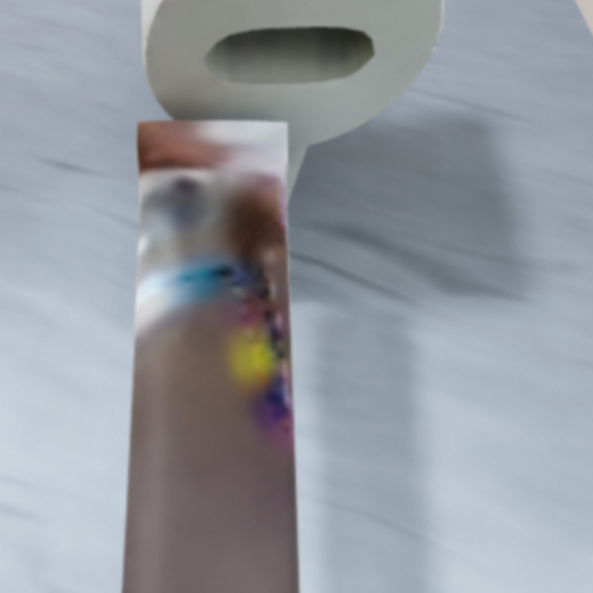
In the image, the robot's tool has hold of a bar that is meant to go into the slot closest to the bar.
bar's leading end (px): x=212, y=121
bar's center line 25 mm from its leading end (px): x=211, y=273
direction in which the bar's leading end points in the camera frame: [0.03, -0.95, 0.32]
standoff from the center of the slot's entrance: 1 mm
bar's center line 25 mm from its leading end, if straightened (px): x=221, y=270
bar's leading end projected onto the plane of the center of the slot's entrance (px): x=212, y=115
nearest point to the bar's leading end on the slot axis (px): x=289, y=63
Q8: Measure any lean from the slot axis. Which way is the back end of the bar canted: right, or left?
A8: It's canted left.
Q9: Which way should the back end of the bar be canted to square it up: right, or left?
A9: It should be canted right.
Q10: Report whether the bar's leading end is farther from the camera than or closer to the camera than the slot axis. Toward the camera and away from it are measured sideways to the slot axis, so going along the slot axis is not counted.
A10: farther
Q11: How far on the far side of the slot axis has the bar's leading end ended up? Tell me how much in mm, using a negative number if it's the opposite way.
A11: +9
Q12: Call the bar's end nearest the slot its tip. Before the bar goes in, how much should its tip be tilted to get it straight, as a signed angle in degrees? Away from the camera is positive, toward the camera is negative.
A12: +2°
